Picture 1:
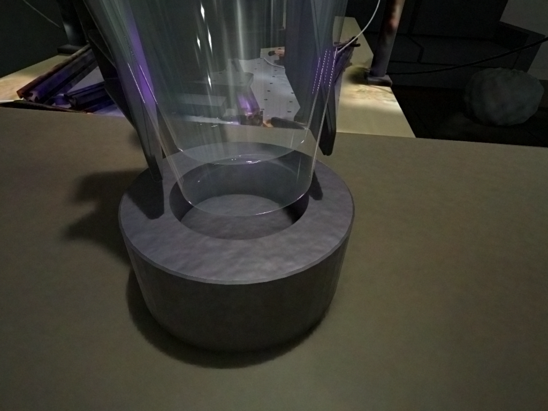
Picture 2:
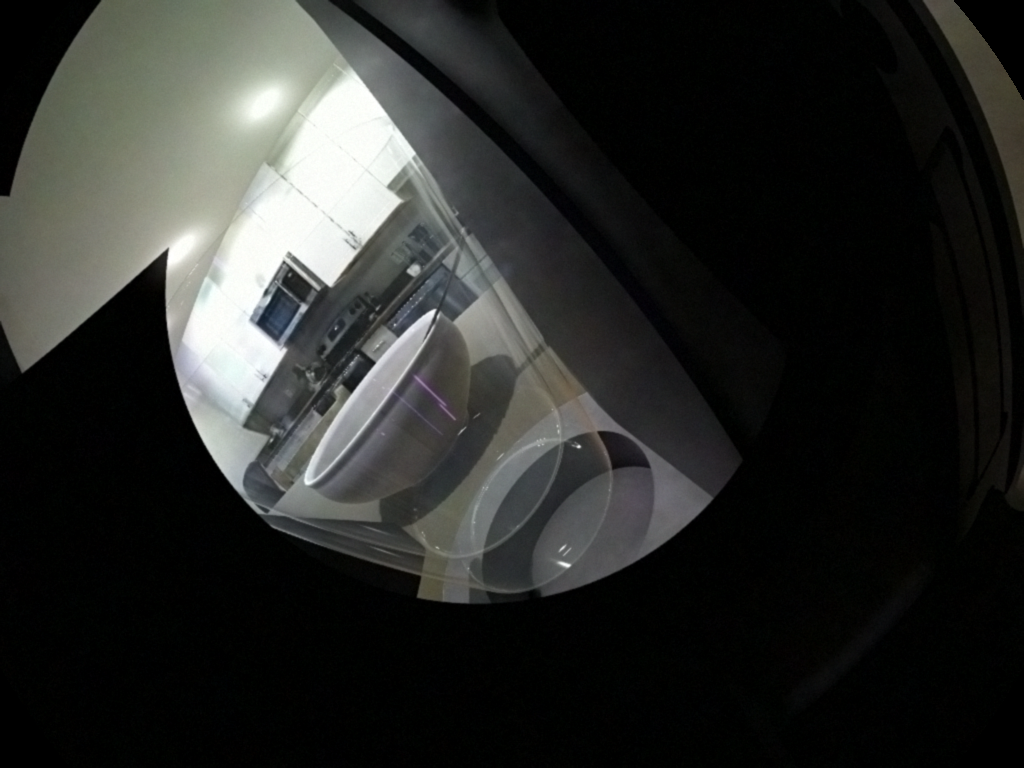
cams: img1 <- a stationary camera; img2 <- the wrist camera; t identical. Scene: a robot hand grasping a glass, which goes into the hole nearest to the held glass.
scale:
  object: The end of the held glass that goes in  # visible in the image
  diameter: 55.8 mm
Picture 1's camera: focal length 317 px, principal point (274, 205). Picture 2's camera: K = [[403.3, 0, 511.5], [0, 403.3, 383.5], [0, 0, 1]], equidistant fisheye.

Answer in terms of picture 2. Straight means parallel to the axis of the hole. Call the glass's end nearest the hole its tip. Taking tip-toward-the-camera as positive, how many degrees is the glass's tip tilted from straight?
-8 degrees
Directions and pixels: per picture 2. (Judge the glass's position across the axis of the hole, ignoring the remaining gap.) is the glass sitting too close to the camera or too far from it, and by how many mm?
too far from the camera, 4.9 mm
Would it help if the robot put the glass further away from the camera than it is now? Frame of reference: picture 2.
No
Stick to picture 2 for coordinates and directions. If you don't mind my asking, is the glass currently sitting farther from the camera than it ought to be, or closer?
farther
